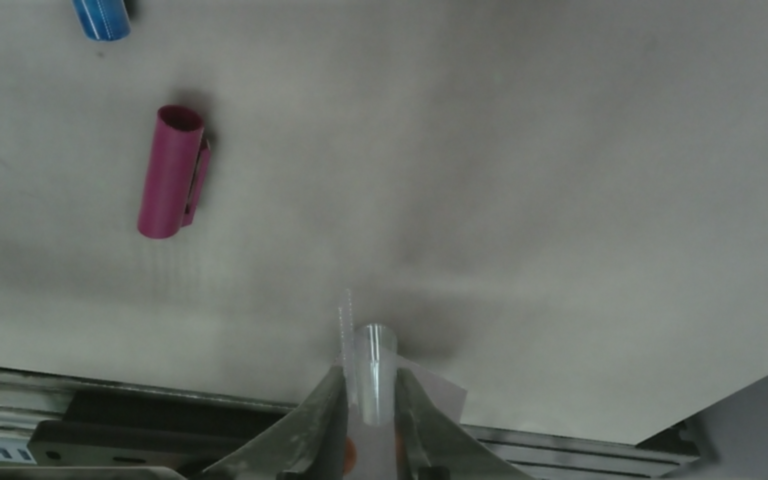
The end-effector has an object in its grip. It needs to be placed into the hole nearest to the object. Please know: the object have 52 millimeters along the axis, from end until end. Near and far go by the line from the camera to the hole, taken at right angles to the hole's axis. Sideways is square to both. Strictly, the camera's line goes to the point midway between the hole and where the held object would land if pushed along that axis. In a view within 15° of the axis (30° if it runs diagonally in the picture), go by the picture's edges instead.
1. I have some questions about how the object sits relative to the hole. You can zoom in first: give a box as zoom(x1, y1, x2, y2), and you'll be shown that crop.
zoom(310, 270, 520, 480)
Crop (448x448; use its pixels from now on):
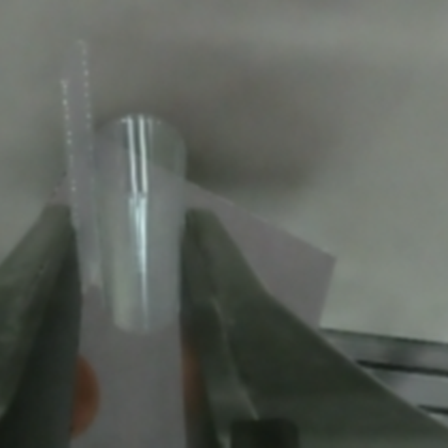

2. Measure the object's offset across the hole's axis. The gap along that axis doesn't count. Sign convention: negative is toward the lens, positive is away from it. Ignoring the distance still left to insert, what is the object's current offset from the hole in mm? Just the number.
7.4

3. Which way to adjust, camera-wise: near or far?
Near.

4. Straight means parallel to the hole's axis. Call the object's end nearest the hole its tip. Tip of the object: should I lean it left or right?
Left.

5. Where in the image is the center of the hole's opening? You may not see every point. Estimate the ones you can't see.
[45, 387]

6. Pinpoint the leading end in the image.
[132, 290]

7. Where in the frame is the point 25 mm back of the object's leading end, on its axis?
[127, 198]

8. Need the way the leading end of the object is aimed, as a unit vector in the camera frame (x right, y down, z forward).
[0.00, 0.74, 0.68]

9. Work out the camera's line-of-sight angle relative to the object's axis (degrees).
27 deg

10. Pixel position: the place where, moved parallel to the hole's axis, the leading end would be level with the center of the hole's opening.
[91, 363]

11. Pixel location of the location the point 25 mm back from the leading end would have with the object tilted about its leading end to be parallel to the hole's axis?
[178, 209]

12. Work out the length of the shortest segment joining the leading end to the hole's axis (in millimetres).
8.8 mm
